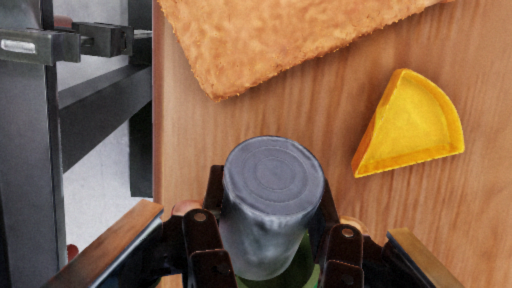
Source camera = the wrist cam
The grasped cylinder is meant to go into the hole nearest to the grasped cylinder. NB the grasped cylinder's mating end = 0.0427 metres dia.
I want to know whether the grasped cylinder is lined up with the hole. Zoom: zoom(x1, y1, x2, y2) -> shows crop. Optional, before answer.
zoom(130, 68, 350, 288)
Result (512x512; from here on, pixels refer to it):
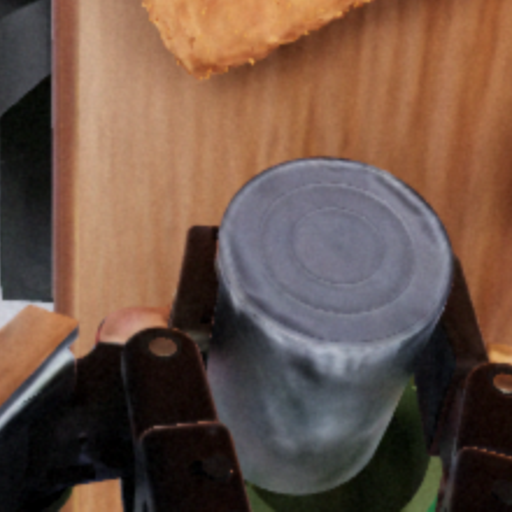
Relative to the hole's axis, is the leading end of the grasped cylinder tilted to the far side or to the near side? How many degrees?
2 deg to the near side
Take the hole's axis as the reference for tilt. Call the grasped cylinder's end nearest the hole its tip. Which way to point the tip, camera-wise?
Away from the camera.
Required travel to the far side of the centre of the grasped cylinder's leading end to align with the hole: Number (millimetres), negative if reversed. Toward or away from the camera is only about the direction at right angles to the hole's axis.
-0.5
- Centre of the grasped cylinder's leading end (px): (292, 403)
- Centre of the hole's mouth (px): (331, 429)
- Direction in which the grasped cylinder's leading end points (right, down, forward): [-0.13, 0.64, 0.75]
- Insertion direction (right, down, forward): [-0.13, 0.62, 0.77]
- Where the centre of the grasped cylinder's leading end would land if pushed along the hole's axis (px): (290, 411)
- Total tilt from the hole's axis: 2 deg
